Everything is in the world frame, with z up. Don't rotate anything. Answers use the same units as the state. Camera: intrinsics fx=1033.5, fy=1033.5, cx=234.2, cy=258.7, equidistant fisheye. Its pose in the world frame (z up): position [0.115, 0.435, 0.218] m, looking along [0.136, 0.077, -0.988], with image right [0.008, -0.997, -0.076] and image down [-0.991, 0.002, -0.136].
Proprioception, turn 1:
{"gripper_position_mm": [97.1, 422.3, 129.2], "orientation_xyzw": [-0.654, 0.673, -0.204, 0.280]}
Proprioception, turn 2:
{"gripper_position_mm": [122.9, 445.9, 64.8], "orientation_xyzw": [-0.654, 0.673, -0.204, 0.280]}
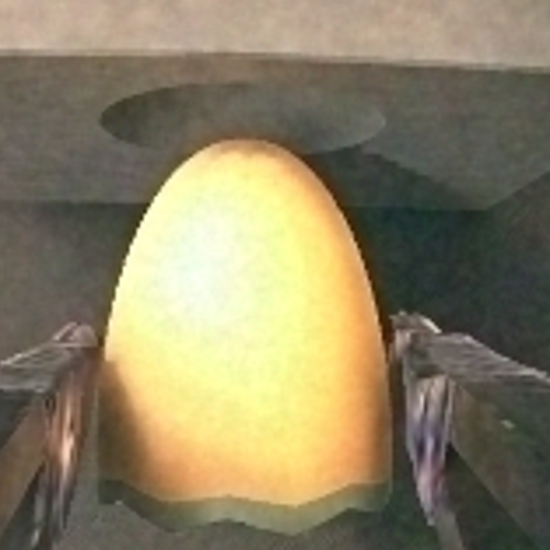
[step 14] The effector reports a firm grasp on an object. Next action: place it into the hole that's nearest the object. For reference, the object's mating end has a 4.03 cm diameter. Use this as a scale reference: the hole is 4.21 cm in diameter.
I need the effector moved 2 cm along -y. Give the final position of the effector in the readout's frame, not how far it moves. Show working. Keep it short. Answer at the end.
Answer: Now at [122.9, 445.9, 64.8]
Move by [0.0, -20.0, 0.0]
x: 122.9 + 0.0 = 122.9
y: 445.9 - 20.0 = 425.9
z: 64.8 + 0.0 = 64.8
=> [122.9, 425.9, 64.8]
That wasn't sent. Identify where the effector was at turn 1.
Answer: [97.1, 422.3, 129.2]
